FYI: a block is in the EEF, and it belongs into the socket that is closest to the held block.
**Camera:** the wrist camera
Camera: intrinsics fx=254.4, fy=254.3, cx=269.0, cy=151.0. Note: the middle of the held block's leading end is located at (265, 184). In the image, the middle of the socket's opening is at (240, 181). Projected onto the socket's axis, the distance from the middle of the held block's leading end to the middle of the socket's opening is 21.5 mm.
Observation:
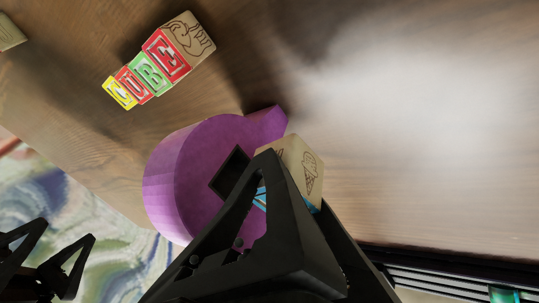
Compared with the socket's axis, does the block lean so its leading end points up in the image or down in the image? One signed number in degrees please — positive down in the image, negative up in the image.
9.9
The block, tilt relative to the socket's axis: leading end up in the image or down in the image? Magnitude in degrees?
down, 9.9°
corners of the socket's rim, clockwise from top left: (237, 147), (264, 179), (243, 217), (211, 184)
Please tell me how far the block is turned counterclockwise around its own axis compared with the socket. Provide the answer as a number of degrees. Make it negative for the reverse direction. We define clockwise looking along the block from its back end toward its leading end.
7.9
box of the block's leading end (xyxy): [239, 149, 285, 220]
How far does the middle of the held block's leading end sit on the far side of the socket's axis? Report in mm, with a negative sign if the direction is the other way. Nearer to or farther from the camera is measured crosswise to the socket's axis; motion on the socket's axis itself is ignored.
-0.2
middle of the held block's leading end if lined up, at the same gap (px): (265, 179)
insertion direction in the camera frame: [-0.73, 0.13, 0.67]
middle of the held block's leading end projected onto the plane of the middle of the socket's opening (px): (240, 186)
